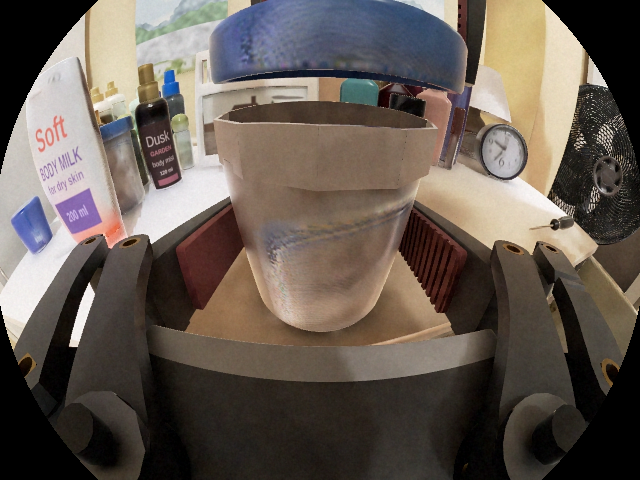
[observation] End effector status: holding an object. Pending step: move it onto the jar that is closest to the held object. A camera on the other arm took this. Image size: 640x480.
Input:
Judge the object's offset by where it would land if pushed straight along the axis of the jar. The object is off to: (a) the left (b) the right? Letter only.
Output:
b
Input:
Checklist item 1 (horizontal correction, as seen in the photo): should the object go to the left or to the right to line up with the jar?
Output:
Left
